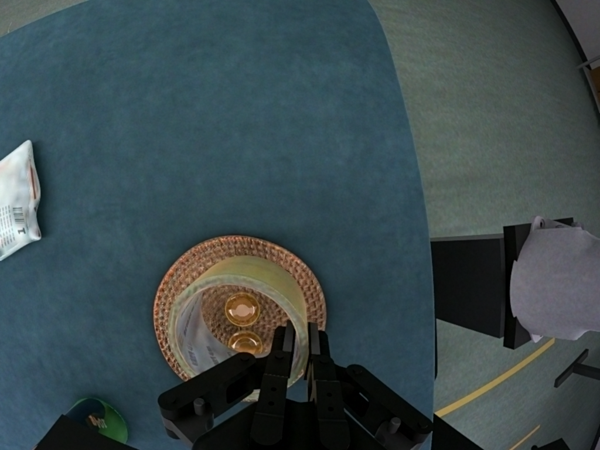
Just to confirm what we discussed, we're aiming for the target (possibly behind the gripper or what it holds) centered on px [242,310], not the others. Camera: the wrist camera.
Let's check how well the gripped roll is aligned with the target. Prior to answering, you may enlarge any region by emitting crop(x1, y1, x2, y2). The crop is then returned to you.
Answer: crop(170, 220, 360, 410)
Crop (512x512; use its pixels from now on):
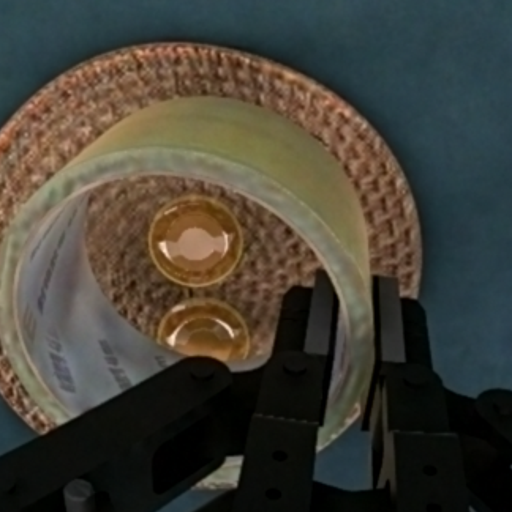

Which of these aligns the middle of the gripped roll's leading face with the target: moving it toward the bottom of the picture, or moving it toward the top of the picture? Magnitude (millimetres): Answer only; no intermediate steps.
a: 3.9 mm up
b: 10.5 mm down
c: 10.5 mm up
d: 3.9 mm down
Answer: d

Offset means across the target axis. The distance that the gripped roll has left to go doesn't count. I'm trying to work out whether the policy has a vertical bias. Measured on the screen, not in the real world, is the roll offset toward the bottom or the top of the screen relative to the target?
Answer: Top

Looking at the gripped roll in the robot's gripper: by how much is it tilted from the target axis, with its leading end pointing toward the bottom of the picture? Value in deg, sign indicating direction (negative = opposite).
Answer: -10

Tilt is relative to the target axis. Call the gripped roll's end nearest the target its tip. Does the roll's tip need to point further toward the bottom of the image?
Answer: Yes

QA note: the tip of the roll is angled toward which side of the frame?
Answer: Right

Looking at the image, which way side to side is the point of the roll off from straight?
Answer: Right

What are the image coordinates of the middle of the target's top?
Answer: (195, 243)

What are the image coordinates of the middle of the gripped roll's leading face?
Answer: (212, 246)

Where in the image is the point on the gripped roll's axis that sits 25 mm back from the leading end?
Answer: (196, 283)

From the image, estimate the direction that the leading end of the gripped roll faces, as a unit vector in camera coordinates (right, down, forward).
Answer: [0.00, -0.10, 0.99]

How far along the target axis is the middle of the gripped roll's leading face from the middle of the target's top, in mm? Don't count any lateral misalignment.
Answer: Hard to tell when looking along the axis: probably 3 to 29 mm. A side view would help.

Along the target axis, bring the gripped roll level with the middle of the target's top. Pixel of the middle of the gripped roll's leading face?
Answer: (209, 231)
